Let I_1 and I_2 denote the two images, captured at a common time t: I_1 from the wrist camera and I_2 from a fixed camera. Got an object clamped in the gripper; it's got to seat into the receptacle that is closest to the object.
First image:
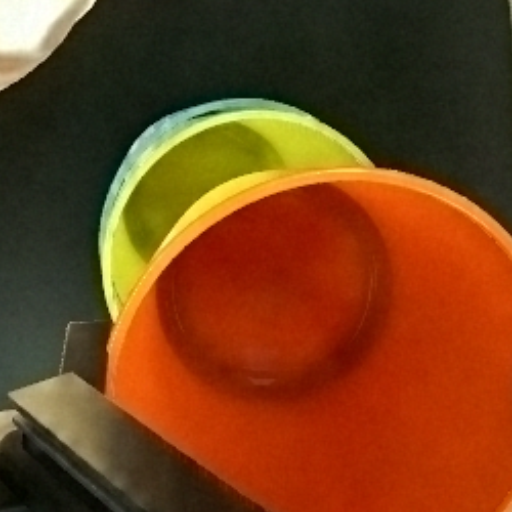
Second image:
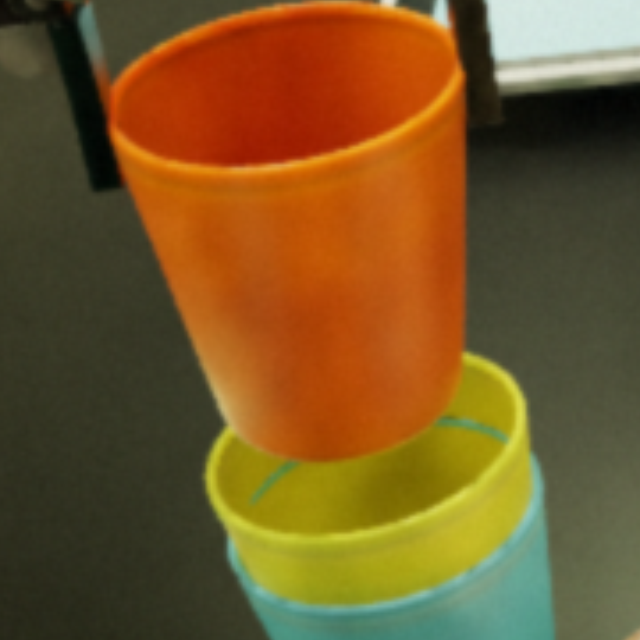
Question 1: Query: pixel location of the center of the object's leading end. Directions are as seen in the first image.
(272, 285)
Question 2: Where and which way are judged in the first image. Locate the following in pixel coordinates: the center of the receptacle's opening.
(257, 264)
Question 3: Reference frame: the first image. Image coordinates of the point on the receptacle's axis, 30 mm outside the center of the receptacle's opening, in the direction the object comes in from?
(284, 298)
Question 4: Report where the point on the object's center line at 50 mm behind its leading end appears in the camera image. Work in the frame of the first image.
(307, 346)
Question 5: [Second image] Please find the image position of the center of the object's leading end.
(344, 401)
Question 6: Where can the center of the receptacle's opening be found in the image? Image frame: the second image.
(364, 437)
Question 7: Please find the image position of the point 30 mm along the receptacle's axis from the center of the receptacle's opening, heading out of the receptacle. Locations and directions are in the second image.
(332, 331)
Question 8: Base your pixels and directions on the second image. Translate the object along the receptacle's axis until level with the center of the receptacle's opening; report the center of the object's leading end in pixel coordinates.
(354, 433)
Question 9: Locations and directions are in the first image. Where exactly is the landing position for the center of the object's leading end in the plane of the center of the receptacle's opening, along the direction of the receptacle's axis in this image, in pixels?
(264, 275)
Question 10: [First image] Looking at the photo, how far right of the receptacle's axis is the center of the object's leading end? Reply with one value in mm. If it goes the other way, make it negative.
2
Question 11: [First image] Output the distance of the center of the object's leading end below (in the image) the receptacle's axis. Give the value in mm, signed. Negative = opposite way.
3
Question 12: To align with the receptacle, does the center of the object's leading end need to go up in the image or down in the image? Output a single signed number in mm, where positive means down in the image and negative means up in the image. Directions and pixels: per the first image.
-3
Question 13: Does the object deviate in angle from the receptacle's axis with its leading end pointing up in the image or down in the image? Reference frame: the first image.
down
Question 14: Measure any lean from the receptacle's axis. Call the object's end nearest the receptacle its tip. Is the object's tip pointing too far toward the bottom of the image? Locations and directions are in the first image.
Yes
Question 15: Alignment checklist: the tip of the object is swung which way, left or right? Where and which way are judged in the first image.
right
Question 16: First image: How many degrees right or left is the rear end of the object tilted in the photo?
5° left.
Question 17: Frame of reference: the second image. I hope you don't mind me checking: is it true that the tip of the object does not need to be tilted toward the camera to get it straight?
No
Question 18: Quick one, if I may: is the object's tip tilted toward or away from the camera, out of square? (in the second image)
Away
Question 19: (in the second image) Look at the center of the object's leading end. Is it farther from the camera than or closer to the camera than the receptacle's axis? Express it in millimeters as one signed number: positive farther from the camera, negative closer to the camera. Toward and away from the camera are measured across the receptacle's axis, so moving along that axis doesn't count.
3
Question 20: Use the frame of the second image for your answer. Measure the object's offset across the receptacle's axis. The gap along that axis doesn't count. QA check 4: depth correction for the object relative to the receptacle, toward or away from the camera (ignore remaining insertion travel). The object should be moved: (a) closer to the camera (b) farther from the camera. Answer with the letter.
a
